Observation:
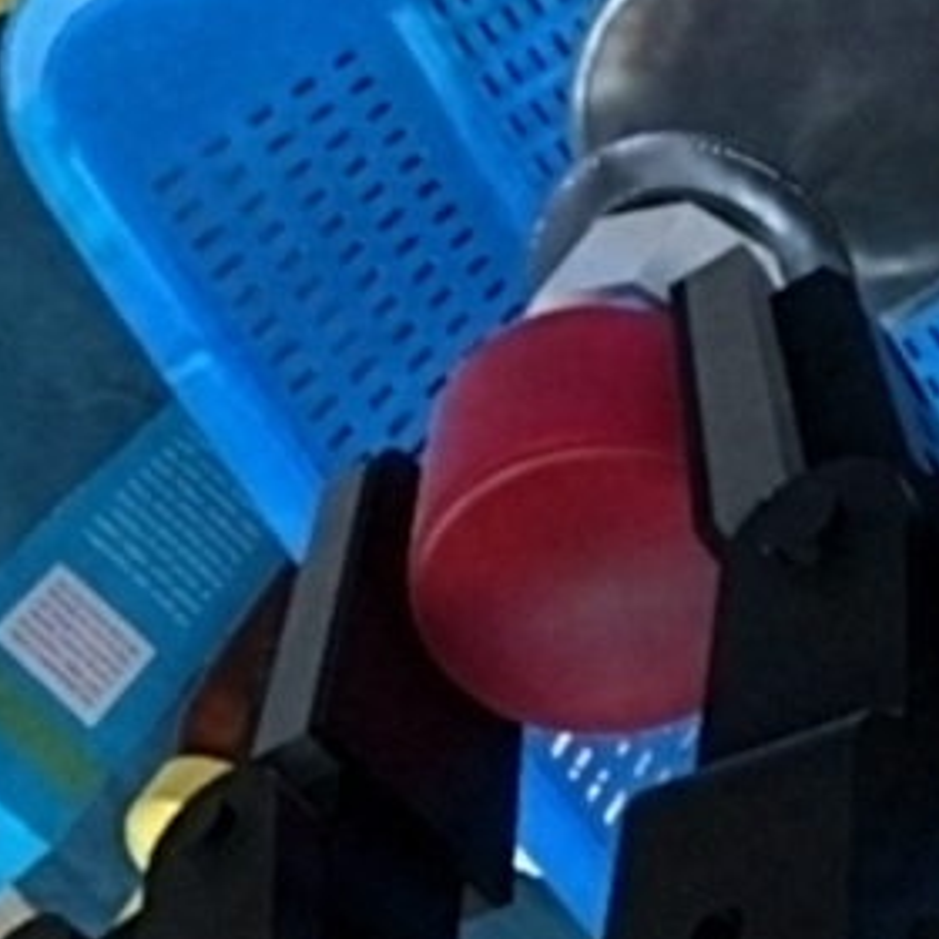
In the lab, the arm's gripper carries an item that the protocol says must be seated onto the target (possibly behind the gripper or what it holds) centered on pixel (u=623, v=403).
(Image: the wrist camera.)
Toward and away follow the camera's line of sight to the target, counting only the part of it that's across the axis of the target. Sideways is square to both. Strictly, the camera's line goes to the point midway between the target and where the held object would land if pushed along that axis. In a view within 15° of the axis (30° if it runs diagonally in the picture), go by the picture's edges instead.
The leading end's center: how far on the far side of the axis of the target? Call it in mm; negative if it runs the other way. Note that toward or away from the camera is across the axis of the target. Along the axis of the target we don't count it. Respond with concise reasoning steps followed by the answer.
Leading end at x=598, y=456, target at x=623, y=403
Gap along the axis ≈ 5.2 mm
Pushed straight on, it lands at x=617, y=426
Its miss has a component of 22.4 px further from the camera
Scale that way ≈ 9.2 px/mm
Offset = 22.4 / 9.2 = 2.4 mm
=> 2.4

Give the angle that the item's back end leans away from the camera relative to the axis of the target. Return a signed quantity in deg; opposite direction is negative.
-9
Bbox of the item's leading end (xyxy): [427, 304, 768, 592]
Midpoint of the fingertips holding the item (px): x=594, y=485
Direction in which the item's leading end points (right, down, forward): [-0.04, -0.45, 0.89]
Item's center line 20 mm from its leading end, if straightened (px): x=515, y=590
